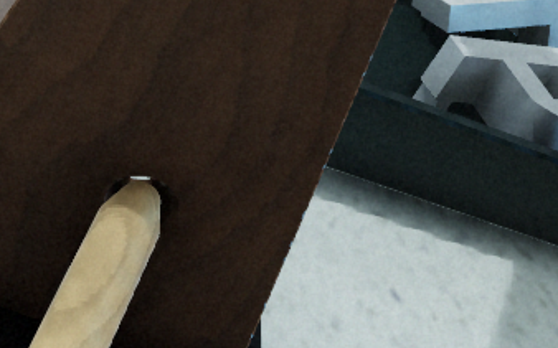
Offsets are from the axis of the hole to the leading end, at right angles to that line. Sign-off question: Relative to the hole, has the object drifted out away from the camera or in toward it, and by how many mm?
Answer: In toward the camera, 3.1 mm

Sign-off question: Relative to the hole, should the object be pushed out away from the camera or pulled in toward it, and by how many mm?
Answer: Out away from the camera, 3.1 mm

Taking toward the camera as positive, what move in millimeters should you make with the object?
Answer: -3.1 mm

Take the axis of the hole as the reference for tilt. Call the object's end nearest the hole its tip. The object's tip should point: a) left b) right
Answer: a

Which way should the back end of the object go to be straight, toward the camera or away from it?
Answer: Away from the camera, by 3°.

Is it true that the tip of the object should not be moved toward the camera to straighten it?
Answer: No

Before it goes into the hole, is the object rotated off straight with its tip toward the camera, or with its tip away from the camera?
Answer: It's rotated with its tip away from the camera.
